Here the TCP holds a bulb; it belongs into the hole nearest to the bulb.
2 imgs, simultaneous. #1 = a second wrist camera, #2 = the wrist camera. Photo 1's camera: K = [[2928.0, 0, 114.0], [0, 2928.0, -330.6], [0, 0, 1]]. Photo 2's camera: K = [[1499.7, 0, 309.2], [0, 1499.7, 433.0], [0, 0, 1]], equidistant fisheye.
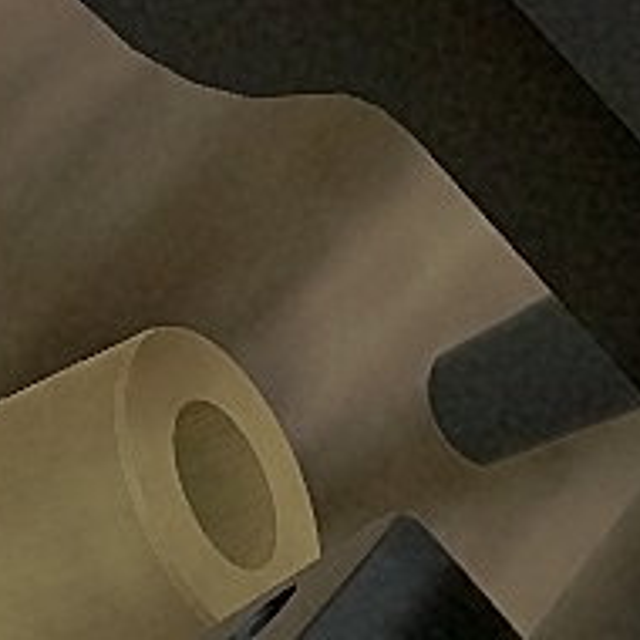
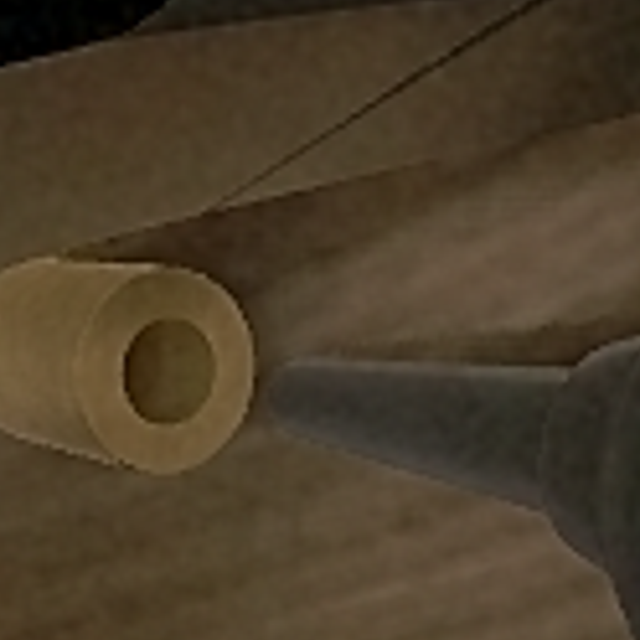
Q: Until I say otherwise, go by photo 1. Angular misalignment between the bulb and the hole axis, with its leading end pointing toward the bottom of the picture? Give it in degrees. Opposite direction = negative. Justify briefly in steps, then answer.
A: Leading end at [453, 416]
10 mm back along its center line: [607, 342]
If it were straight, that would be at [613, 345]
The difference has a component of 4.7 px toward the top of the picture
At about 19.76 px/mm, that's 4.7 / 19.76 = 0.2 mm
Its back end leans asin(0.2 / 10) = 1° that way, so its leading end points toward the bottom of the picture
Answer: 1

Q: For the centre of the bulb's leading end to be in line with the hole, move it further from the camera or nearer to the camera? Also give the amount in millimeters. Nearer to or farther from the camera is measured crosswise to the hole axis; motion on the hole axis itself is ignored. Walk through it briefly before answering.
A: Photo 1: leading end at [453, 416], hole at [225, 484]
Photo 2: leading end at [296, 396], hole at [169, 371]
Let g be the gap along the axis, d the offset away from photo 1's camera, and s the offset downward in photo 1
s ≈ 1.6 mm
In photo 1 it looks 12.7 mm out along the axis: 0.88 g + 0.47 d = 12.7
In photo 2 it looks 10.7 mm out along the axis: 0.52 g + 0.82 d + 0.21 s = 10.7
Solving: g = 11.6 mm, d = 5.3 mm
Answer: 5.3 mm nearer

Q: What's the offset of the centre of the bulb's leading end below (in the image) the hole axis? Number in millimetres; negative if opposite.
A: 1.6
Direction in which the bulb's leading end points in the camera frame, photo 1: [-0.76, 0.49, 0.43]
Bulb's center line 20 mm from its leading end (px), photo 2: [446, 420]
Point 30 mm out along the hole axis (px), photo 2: [387, 409]
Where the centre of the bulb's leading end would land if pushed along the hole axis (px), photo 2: [220, 382]
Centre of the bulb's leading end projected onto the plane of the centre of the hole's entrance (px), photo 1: [277, 493]
